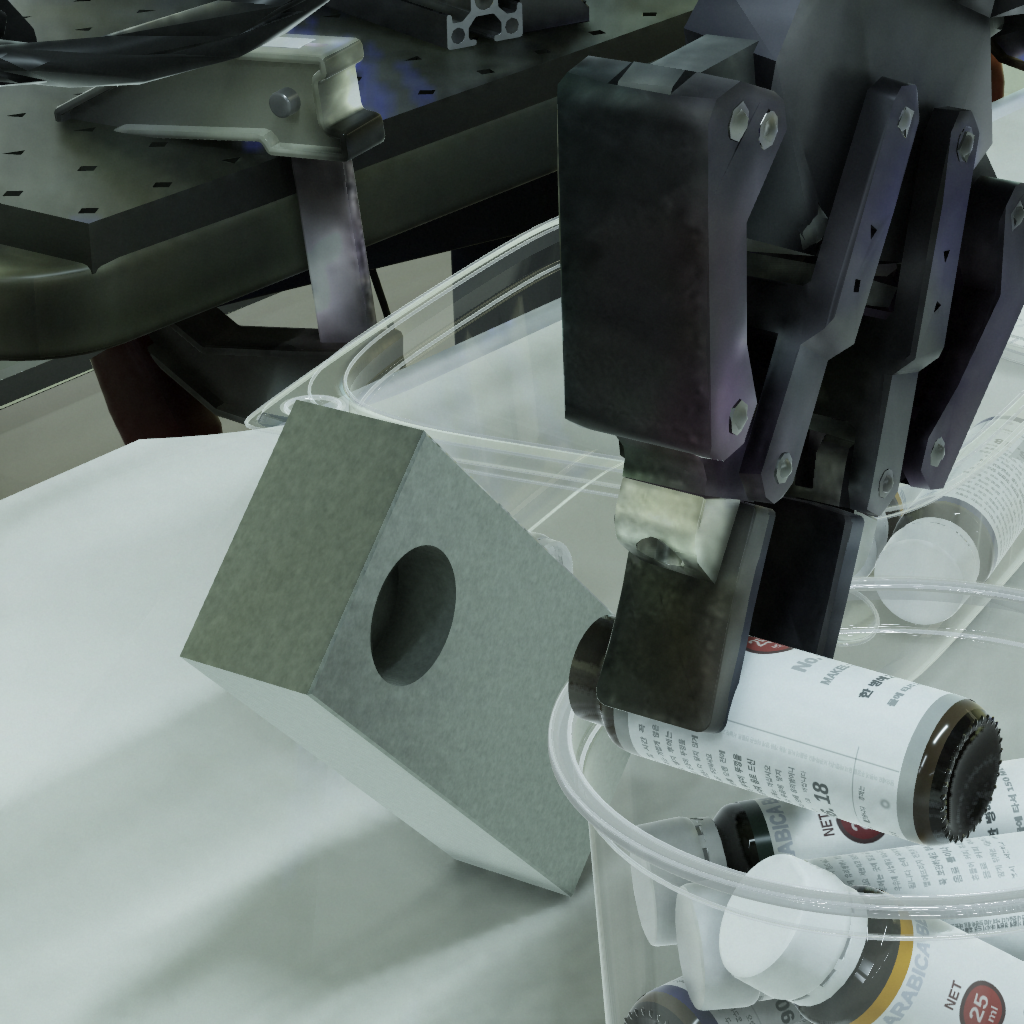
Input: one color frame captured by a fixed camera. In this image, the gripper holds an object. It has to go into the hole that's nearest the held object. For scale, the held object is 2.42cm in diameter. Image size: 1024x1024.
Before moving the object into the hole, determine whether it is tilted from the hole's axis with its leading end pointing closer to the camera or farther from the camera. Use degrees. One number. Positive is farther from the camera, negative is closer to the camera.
0
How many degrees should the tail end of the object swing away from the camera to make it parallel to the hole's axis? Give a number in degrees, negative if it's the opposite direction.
0
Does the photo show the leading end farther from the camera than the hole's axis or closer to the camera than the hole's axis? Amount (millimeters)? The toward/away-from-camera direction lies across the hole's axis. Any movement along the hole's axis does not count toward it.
Closer, 0.5 mm
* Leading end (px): x=598, y=667
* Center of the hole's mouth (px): x=413, y=615
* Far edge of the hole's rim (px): x=451, y=626
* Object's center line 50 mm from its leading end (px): x=860, y=746
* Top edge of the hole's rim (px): x=433, y=546
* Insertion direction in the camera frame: [-0.82, -0.21, 0.53]
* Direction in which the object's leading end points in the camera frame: [-0.82, -0.23, 0.53]
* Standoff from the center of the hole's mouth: 38.6 mm
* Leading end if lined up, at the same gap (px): x=600, y=667
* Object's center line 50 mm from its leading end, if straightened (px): x=861, y=740
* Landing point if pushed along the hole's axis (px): x=412, y=615
